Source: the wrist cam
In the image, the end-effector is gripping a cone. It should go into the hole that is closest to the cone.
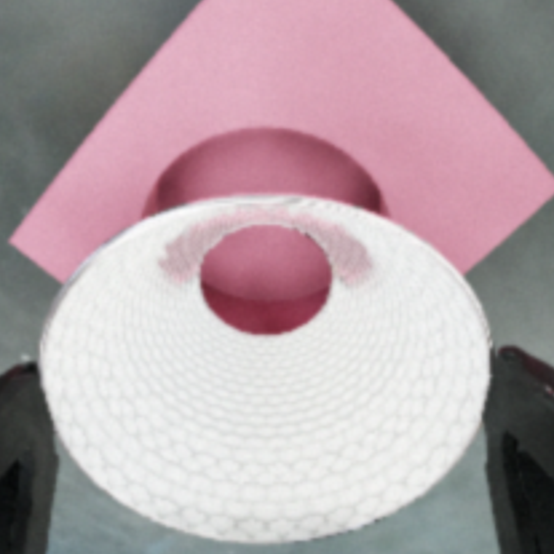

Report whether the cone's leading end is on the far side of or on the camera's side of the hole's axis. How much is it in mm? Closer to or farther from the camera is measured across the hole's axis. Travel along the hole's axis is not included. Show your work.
Leading end at (265, 281), hole at (265, 248)
Gap along the axis ≈ 2.8 mm
Pushed straight in, it lands at (266, 274)
Its miss has a component of 26.3 px away from the camera
Scale that way ≈ 3.96 px/mm
Offset = 26.3 / 3.96 = 6.6 mm
Answer: far side, 6.6 mm
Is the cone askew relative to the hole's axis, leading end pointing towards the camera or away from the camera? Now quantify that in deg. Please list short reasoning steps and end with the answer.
If it were straight, the cone would be seen about 34° from end-on
It's seen about 30° from end-on
Its tail end leans 34 - 30 = 4° towards the camera, so its leading end points away from the camera
Answer: away, 4°
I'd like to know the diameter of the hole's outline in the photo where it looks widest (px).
253 px
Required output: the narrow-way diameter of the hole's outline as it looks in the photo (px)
218 px
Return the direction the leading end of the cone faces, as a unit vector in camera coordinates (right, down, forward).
[-0.01, -0.34, 0.94]
